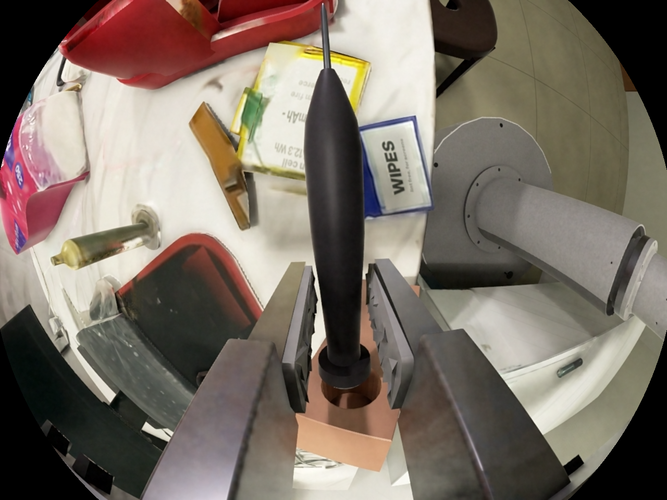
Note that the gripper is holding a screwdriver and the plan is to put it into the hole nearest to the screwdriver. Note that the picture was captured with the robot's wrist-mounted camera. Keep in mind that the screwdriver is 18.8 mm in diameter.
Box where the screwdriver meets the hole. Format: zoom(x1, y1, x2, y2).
zoom(190, 170, 520, 500)
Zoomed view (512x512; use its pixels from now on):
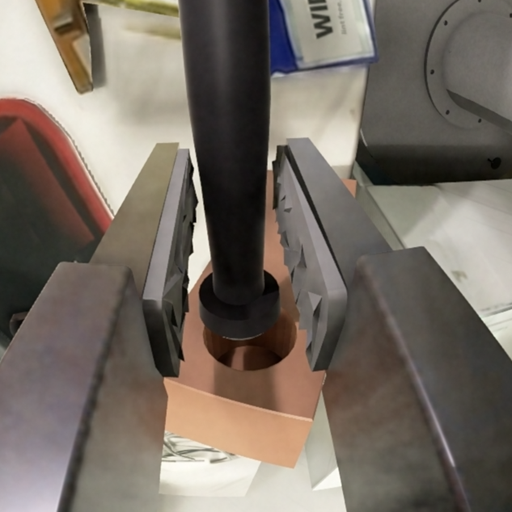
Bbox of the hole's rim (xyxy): [202, 298, 297, 370]
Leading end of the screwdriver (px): [240, 313]
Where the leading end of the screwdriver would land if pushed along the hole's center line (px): [240, 334]
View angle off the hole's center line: 36°
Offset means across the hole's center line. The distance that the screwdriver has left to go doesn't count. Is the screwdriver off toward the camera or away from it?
toward
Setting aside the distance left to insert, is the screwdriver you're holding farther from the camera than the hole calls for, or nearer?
Nearer
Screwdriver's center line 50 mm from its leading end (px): [229, 109]
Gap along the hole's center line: 8.6 mm
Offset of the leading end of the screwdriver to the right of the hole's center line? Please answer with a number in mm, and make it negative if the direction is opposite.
-2.3
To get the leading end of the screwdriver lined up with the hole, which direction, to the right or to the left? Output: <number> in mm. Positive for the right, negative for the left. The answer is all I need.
2.3
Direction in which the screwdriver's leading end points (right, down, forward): [0.06, 0.94, 0.33]
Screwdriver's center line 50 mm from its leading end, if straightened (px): [233, 111]
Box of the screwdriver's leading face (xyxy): [202, 288, 278, 343]
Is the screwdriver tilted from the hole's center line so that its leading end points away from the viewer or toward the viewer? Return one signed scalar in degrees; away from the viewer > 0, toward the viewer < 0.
-1
